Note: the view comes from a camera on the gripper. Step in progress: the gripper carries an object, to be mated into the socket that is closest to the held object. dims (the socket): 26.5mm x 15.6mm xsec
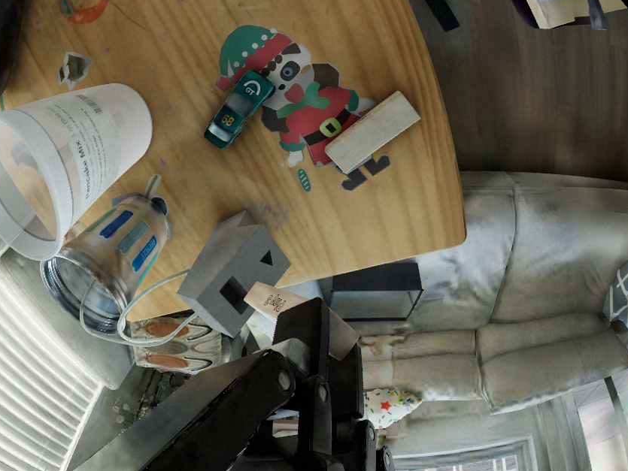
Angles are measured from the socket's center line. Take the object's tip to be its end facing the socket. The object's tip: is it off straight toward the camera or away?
Away, by 13°.

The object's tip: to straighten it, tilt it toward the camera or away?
Toward, by 13°.

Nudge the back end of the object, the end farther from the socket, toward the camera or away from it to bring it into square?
Away from it

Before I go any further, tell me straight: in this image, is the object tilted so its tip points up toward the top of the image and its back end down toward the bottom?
Yes

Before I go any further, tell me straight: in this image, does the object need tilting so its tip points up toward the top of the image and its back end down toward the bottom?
No

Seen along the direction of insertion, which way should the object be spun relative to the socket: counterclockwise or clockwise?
It should be spun clockwise.

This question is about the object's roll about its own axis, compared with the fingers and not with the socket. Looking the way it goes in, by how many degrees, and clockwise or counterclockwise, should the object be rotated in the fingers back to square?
It should be rotated 7° clockwise back to square.

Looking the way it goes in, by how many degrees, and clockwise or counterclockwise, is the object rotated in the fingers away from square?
It's rotated 7° counterclockwise away from square.
